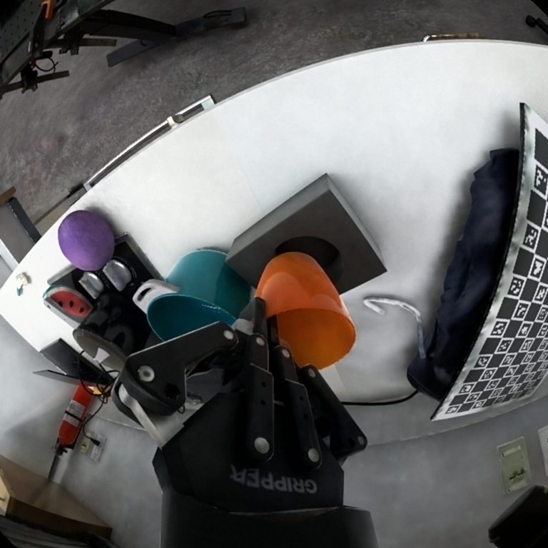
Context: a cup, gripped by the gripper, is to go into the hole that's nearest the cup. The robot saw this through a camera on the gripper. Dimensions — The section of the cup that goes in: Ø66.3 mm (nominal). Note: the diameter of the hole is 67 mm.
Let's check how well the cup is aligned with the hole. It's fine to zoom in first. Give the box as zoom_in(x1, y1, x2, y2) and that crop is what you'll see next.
zoom_in(210, 220, 380, 390)
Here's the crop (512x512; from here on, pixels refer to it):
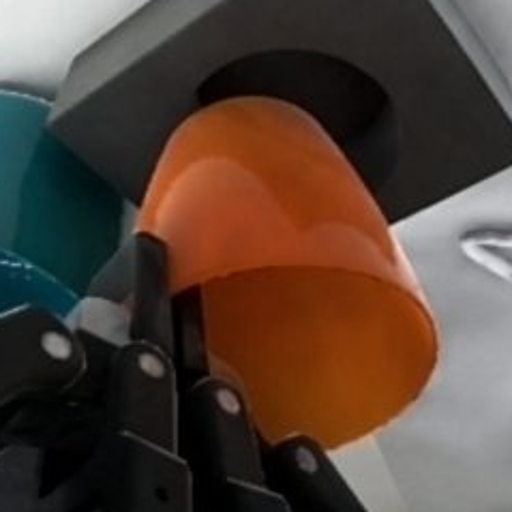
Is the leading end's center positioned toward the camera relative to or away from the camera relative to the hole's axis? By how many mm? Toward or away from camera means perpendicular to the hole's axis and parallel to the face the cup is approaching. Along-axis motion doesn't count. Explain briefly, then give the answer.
Leading end at [246, 165], hole at [290, 143]
Gap along the axis ≈ 4.5 mm
Pushed straight in, it lands at [247, 156]
Its miss has a component of 15.8 px away from the camera
Scale that way ≈ 2.54 px/mm
Offset = 15.8 / 2.54 = 6.2 mm
Final answer: away, 6.2 mm
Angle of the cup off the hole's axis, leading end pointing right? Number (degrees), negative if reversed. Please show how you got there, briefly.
Leading end at [246, 165]
50 mm back along its center line: [263, 289]
If it were straight, that would be at [233, 293]
The difference has a component of 29.8 px right
At about 3.93 px/mm, that's 29.8 / 3.93 = 7.6 mm
Its back end leans asin(7.6 / 50) = 9° that way, so its leading end points left
Final answer: -9
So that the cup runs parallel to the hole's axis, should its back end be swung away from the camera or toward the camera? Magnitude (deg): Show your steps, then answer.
Leading end at [246, 165]
50 mm back along its center line: [263, 289]
If it were straight, that would be at [233, 293]
The difference has a component of 5.0 px toward the camera
At about 2.51 px/mm, that's 5.0 / 2.51 = 2.0 mm
Its back end leans asin(2.0 / 50) = 2° that way, so its leading end points away from the camera
Final answer: away, 2°
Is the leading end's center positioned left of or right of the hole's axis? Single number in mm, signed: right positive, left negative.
-12.7
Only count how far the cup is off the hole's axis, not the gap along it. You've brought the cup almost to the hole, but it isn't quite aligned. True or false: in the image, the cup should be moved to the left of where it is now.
False
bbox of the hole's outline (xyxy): [180, 48, 402, 222]
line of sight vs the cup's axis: 39°
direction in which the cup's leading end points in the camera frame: [-0.03, -0.62, 0.78]
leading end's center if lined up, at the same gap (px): [290, 152]
